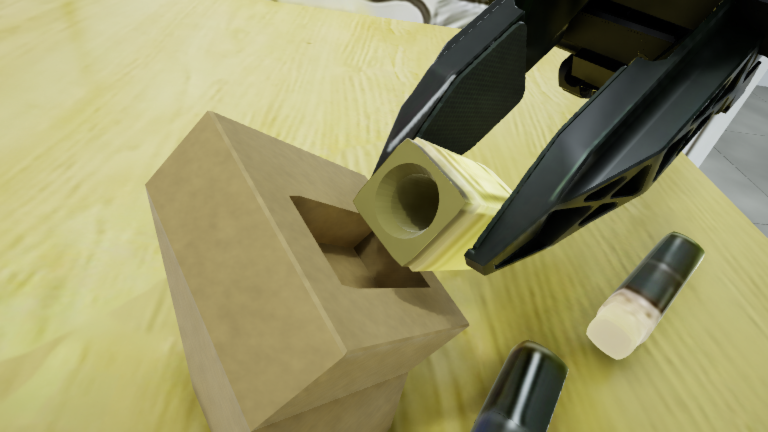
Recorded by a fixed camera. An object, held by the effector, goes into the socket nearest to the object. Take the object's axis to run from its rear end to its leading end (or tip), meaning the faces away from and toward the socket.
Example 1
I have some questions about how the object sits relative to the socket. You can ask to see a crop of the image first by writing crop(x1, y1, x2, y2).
crop(240, 80, 540, 380)
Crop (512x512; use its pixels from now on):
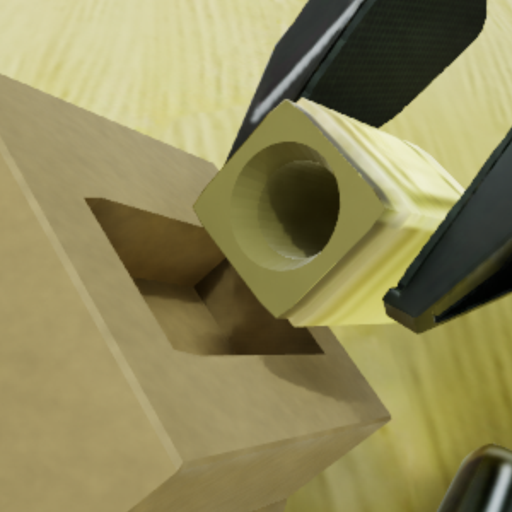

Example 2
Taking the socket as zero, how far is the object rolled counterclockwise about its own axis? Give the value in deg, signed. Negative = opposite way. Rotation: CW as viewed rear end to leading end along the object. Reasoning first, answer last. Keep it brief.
Across its leading end, its midline runs from [268, 220] to [353, 326]
Matched to the socket, that would run from [266, 220] to [354, 326]
So it's rolled about 2° clockwise
So: -2

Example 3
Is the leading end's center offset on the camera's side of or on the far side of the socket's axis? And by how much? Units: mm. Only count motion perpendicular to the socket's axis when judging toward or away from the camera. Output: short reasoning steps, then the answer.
Leading end at [309, 271], socket at [218, 283]
Gap along the axis ≈ 8.7 mm
Pushed straight in, it lands at [266, 308]
Its miss has a component of 20.0 px away from the camera
Scale that way ≈ 2.35 px/mm
Offset = 20.0 / 2.35 = 8.5 mm
So: 8.5 mm to the far side

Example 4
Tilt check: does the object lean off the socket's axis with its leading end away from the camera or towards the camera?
Away

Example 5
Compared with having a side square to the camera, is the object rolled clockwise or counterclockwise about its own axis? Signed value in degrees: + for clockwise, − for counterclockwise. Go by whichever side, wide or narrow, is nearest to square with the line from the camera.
23

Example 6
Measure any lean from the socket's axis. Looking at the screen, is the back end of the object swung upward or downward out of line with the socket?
upward

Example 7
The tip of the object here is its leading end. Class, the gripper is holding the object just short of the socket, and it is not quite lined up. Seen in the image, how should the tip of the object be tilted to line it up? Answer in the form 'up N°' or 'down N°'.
up 6°
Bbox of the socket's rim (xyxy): [79, 191, 326, 355]
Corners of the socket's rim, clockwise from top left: [79, 191], [244, 237], [326, 355], [177, 355]
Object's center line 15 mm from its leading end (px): [378, 197]
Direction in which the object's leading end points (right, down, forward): [-0.61, 0.70, 0.36]
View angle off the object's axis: 70°
